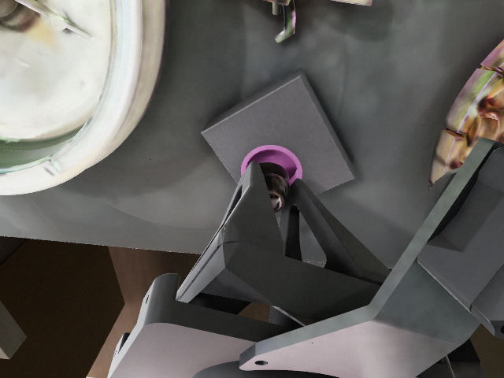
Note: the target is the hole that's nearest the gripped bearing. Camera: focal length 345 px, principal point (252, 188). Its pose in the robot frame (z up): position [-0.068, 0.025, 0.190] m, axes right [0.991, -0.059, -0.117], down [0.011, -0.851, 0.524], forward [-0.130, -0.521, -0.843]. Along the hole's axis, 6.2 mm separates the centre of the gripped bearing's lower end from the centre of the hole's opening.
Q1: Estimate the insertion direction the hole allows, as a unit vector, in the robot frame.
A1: [0.00, 0.00, -1.00]

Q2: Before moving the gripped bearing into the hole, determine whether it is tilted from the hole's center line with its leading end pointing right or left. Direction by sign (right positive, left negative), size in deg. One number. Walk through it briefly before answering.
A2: Leading end at (266, 178)
10 mm back along its center line: (267, 191)
If it were straight, that would be at (265, 188)
The difference has a component of 2.3 px right
At about 1.87 px/mm, that's 2.3 / 1.87 = 1.2 mm
Its tail end leans asin(1.2 / 10) = 7° that way, so its leading end points left
Answer: -7

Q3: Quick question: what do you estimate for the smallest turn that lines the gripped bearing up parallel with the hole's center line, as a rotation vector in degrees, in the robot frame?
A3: [-12, -5, 0]

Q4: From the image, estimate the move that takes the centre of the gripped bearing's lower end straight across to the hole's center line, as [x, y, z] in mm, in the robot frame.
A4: [2.0, 0.2, 0.0]

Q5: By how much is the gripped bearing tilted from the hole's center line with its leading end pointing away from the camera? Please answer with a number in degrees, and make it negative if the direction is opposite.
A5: -11

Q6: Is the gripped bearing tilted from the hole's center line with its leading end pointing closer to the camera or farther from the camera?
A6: Closer
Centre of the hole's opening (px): (271, 173)
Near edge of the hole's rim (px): (274, 149)
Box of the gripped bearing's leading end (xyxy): [244, 161, 288, 194]
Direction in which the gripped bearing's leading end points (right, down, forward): [0.01, -0.69, 0.72]
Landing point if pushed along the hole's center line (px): (267, 173)
